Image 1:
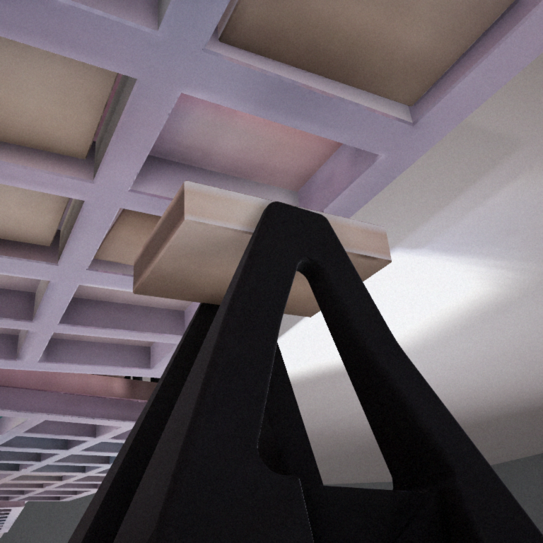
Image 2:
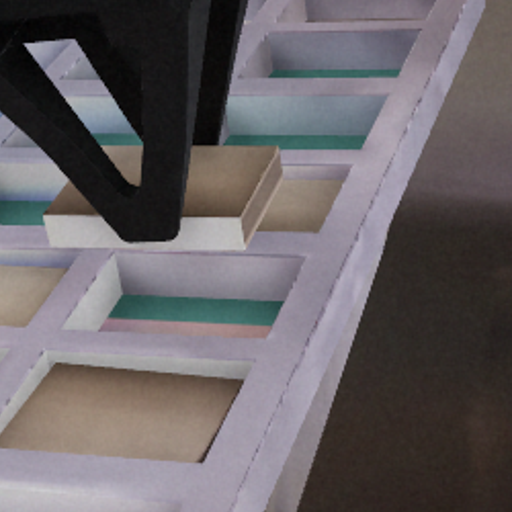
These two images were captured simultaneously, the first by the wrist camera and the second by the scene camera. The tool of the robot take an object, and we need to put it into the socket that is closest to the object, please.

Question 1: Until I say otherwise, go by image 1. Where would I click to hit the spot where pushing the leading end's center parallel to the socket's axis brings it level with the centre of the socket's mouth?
(251, 168)
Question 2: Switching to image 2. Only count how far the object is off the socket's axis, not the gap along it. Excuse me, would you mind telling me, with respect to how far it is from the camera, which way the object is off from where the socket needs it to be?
Too far from the camera
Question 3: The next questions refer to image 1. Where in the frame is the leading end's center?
(257, 242)
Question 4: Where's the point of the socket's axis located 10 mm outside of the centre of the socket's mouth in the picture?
(255, 203)
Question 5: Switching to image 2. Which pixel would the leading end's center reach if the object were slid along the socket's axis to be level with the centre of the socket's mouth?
(182, 289)
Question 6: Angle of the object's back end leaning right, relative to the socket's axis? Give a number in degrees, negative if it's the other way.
-1
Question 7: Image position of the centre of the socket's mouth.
(185, 292)
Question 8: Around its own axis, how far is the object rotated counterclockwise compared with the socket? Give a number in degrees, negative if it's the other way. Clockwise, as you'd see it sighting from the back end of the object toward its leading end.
+1
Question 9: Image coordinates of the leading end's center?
(168, 212)
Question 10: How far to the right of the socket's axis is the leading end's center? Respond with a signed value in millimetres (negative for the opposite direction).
-1
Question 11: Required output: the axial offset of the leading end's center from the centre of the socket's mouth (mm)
23
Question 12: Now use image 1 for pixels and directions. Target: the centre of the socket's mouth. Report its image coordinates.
(252, 172)
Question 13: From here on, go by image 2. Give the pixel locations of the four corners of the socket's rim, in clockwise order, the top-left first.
(113, 251), (307, 257), (265, 339), (58, 328)
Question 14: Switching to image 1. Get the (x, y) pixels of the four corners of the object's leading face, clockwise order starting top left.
(185, 178), (386, 226), (307, 286), (133, 258)
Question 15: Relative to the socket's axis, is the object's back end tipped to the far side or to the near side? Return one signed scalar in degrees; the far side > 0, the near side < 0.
+1
